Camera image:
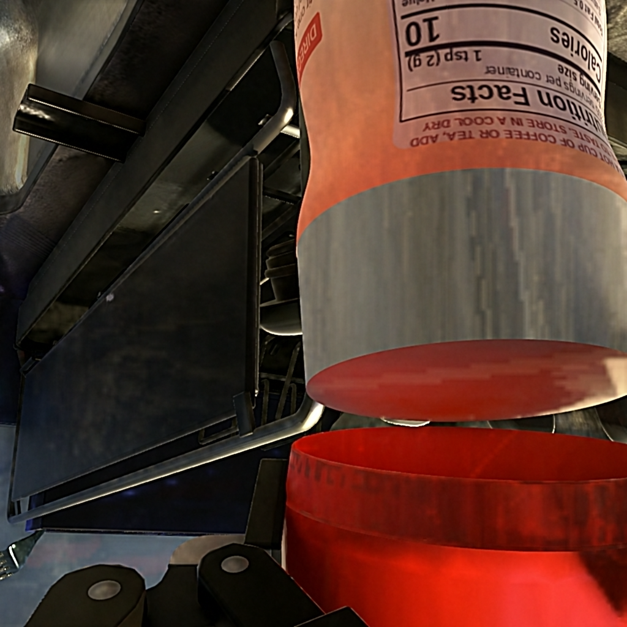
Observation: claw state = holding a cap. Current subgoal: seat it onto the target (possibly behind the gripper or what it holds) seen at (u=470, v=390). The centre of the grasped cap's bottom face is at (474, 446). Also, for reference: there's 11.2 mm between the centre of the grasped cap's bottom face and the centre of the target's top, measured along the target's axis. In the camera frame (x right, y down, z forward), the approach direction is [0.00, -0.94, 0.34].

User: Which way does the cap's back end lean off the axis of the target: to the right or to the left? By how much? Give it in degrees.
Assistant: Left, 5°
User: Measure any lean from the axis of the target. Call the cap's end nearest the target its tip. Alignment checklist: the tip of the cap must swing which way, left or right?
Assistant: left
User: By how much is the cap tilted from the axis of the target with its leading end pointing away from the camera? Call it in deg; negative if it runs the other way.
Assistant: -17
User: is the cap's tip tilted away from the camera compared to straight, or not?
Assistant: no
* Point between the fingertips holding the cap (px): (454, 485)
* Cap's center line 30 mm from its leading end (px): (473, 601)
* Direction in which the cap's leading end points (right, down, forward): [0.02, -1.00, 0.04]
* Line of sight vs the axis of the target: 76°
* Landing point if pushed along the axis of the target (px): (470, 390)
